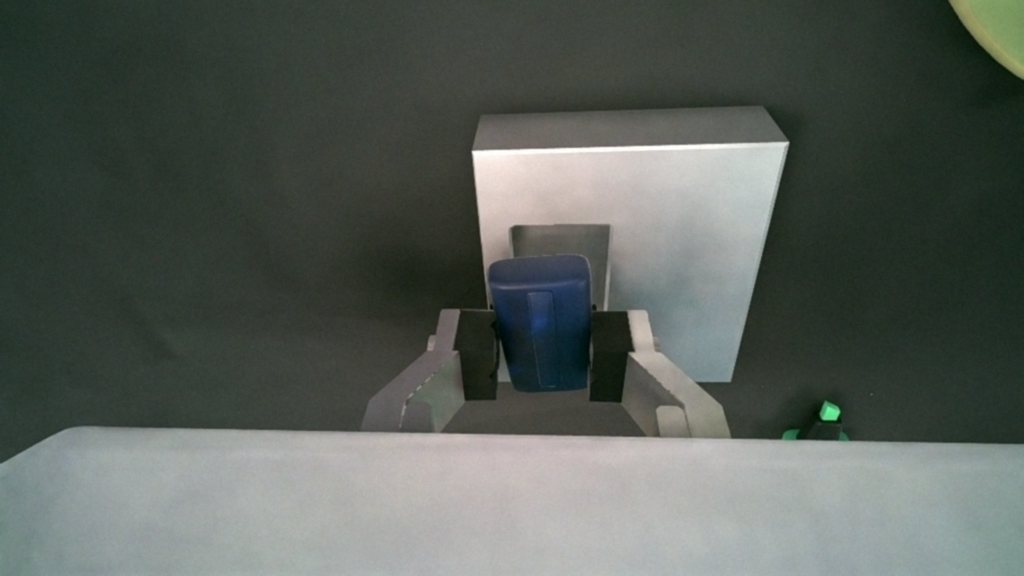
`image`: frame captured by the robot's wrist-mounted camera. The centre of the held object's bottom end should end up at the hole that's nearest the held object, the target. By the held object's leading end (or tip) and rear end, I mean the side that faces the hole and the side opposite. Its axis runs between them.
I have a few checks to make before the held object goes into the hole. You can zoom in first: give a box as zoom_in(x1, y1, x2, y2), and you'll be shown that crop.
zoom_in(380, 130, 660, 410)
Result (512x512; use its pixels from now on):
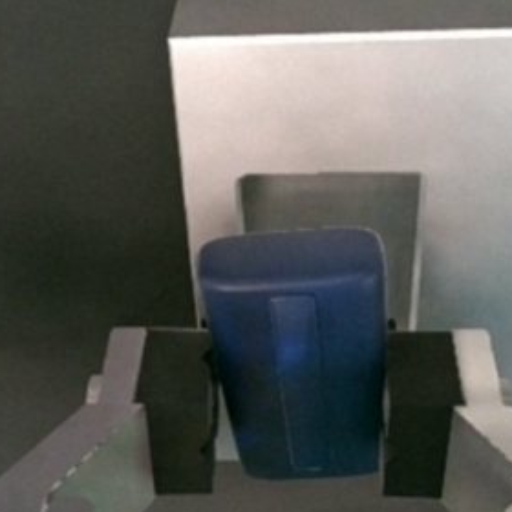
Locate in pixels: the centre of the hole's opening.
[330, 286]
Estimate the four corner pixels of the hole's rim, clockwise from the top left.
[233, 174], [427, 170], [415, 384], [248, 385]
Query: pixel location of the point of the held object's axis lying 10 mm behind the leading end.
[299, 377]
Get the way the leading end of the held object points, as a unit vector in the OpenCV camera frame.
[0.05, -0.61, 0.79]
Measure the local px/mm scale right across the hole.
6.8
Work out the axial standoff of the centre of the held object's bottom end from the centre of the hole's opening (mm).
5.4
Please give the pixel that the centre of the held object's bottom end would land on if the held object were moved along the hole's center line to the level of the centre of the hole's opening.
[301, 308]
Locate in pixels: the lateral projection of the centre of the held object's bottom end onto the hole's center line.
[331, 309]
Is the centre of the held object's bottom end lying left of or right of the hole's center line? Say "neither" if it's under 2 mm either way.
left
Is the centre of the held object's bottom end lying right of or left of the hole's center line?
left
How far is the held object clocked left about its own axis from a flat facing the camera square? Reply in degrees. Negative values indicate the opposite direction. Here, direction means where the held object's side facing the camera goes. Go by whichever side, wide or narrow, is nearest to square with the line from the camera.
6.2
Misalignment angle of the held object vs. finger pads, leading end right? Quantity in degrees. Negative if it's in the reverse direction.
0.7
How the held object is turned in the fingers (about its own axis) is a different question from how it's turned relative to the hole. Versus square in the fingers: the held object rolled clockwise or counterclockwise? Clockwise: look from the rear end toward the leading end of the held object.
counterclockwise
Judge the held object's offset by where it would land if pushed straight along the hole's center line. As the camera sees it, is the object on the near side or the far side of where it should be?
the far side
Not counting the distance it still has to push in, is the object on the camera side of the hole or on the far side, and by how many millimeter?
On the far side, 4.0 mm.
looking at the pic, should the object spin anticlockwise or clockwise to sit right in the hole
clockwise
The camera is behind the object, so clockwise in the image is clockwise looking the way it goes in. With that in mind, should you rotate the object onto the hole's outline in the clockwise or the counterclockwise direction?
Rotate it in the clockwise direction.
